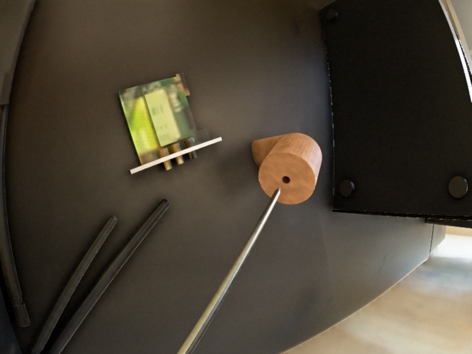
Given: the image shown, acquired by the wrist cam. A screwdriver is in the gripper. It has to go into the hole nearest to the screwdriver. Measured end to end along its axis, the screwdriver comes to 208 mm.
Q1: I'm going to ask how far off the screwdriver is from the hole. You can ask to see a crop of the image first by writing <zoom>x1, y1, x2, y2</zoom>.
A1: <zoom>230, 140, 330, 240</zoom>
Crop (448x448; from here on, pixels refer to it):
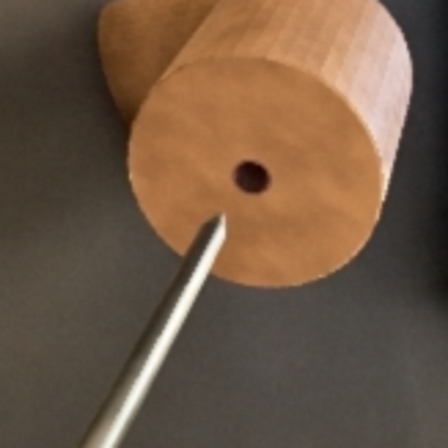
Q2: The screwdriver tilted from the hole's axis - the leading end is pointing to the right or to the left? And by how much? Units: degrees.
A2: 0°
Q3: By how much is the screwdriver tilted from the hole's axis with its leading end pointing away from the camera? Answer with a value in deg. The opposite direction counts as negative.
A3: 4
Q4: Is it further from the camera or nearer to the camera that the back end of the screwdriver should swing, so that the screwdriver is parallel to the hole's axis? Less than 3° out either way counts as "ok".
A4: Further
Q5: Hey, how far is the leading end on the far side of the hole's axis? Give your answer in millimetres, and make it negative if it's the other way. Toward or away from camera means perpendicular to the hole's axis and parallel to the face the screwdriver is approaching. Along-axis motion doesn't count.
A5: 0.6
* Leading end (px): [221, 215]
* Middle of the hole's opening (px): [251, 177]
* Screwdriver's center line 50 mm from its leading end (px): [119, 407]
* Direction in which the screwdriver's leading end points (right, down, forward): [0.38, -0.41, 0.83]
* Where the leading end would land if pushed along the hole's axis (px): [241, 175]
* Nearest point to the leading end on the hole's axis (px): [231, 217]
